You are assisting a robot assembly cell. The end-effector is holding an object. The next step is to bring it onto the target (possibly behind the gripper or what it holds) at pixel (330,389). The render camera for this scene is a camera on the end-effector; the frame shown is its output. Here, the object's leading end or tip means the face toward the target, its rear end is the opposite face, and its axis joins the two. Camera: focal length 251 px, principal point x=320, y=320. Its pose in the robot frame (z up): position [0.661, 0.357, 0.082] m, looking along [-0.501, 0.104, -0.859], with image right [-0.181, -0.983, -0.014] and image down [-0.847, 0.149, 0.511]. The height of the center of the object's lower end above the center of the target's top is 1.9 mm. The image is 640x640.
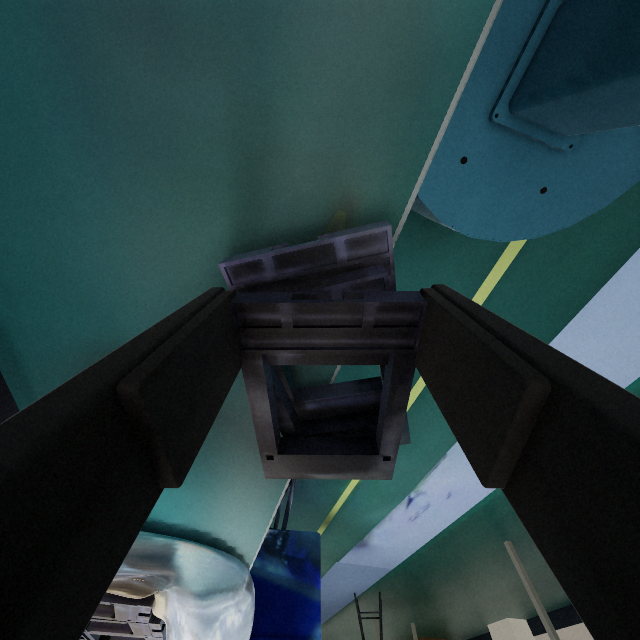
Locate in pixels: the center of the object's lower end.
x=327, y=394

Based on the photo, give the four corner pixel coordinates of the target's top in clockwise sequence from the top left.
x=214, y=312, x=389, y=271, x=411, y=443, x=294, y=460

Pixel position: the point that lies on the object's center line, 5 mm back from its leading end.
x=327, y=405

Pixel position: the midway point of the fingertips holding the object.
x=327, y=324

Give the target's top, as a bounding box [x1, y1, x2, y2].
[214, 271, 411, 460]

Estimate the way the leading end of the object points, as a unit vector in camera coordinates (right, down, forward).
[0.02, -0.48, 0.88]

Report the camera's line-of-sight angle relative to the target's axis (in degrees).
46

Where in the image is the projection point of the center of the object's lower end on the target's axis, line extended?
x=330, y=393

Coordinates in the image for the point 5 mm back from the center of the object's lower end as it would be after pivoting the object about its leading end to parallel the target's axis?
x=327, y=405

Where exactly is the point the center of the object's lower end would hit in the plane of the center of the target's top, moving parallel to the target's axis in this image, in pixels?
x=327, y=390

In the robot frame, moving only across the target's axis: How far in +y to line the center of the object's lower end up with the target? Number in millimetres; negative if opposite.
-1.0

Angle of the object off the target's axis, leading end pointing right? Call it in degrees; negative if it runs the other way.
0

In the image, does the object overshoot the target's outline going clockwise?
Yes.

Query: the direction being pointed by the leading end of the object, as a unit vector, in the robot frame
[-0.04, 0.00, -1.00]

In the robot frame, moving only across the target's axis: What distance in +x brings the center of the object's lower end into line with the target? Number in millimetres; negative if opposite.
0.2

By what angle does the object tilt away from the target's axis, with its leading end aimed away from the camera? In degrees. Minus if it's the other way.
2

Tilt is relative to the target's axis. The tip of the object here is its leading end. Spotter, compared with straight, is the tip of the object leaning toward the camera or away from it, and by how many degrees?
Away from the camera, 2°

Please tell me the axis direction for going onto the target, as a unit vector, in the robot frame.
[0.00, 0.00, -1.00]
